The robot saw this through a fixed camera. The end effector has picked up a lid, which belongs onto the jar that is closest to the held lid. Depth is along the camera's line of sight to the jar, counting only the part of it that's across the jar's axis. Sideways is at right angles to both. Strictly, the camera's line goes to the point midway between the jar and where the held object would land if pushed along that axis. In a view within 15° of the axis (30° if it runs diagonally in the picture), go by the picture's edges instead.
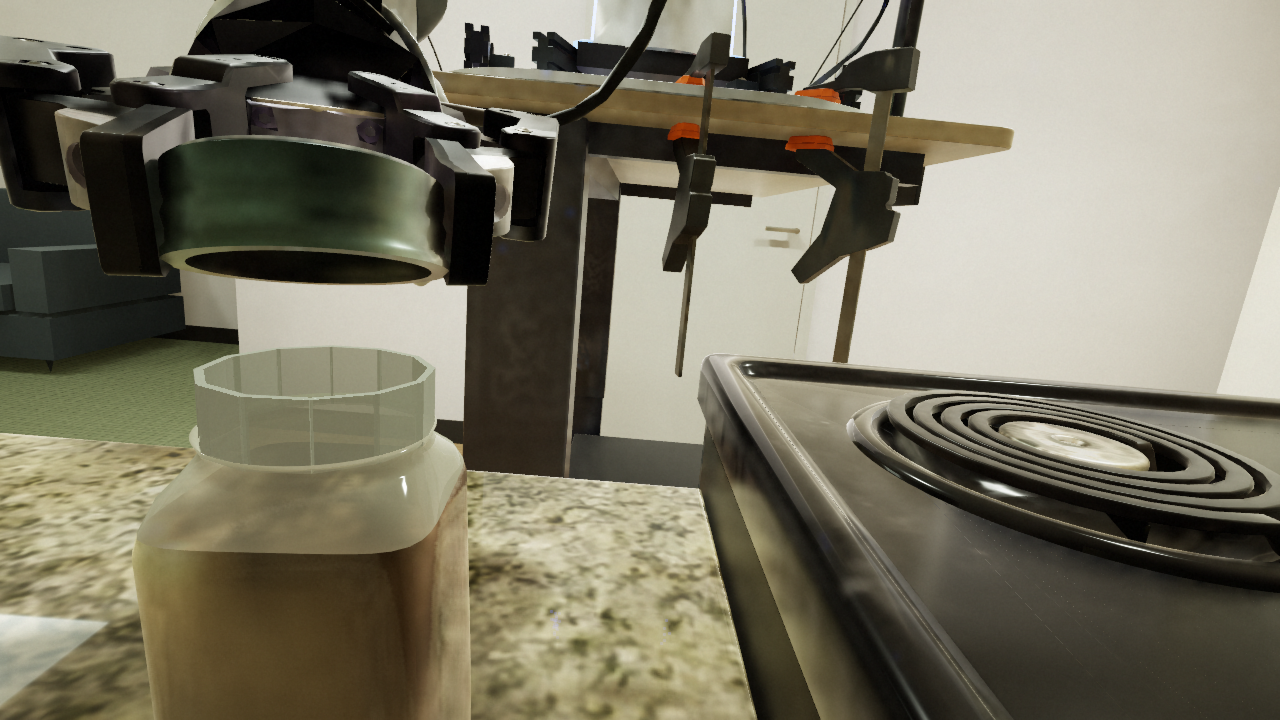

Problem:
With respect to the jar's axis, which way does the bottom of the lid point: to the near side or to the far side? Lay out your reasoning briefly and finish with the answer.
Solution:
If it were straight, the lid would be seen about 84° from end-on
It's seen about 98° from end-on
Its tail end leans 98 - 84 = 14° to the far side, so its bottom points to the near side
Final answer: near side
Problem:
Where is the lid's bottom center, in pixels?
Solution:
(319, 270)
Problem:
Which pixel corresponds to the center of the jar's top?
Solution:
(322, 368)
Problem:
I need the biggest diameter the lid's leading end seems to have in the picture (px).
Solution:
290
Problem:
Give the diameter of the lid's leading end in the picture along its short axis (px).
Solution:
36
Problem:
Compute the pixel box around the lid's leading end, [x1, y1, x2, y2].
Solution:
[159, 247, 449, 285]
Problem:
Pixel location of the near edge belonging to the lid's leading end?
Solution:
(318, 249)
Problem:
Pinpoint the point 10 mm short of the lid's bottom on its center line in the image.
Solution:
(317, 213)
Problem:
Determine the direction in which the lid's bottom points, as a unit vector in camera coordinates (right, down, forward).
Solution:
[0.02, 1.00, 0.00]
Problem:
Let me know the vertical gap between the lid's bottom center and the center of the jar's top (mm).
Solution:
17.8
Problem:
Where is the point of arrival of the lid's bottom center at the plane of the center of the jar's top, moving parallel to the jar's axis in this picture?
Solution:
(321, 368)
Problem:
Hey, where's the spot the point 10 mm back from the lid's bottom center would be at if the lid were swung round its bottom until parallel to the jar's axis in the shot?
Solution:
(317, 212)
